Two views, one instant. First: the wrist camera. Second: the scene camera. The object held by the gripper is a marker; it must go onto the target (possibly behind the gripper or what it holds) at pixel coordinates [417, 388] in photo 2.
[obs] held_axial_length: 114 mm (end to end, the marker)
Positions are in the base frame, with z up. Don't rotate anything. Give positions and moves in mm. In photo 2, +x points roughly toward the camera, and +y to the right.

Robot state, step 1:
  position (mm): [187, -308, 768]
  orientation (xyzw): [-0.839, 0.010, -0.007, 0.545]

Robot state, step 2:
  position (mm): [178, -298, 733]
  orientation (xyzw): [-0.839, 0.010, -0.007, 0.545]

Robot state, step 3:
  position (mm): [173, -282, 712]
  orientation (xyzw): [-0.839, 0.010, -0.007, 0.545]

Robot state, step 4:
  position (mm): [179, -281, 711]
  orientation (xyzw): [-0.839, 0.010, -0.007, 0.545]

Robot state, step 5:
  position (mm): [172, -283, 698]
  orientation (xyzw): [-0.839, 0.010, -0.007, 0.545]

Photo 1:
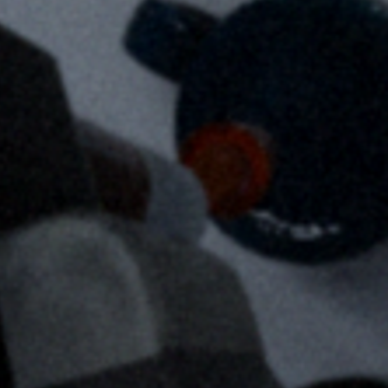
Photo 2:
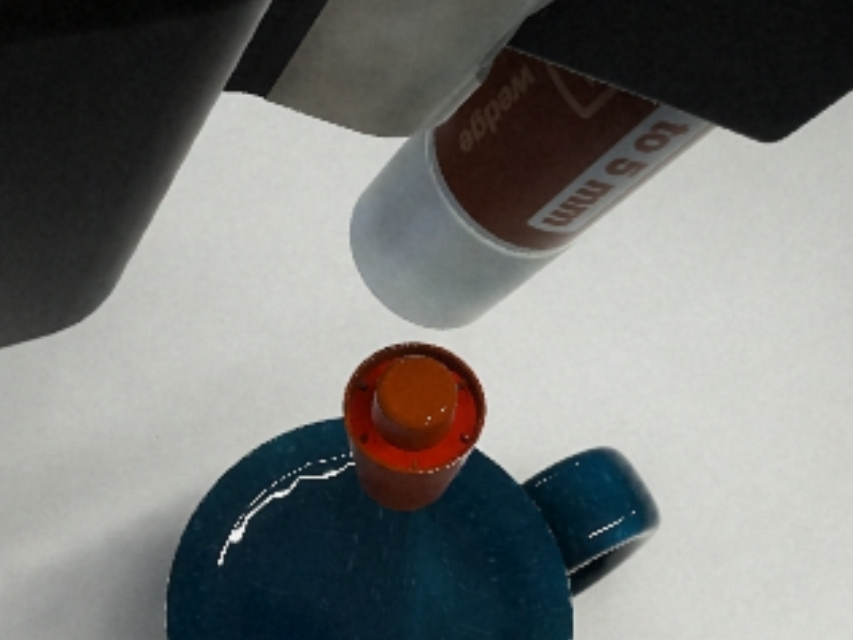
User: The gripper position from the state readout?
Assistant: [172, -283, 698]
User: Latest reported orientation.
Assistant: [-0.839, 0.010, -0.007, 0.545]
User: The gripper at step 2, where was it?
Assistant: [178, -298, 733]
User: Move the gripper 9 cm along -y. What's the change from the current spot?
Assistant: [0, -90, 0]
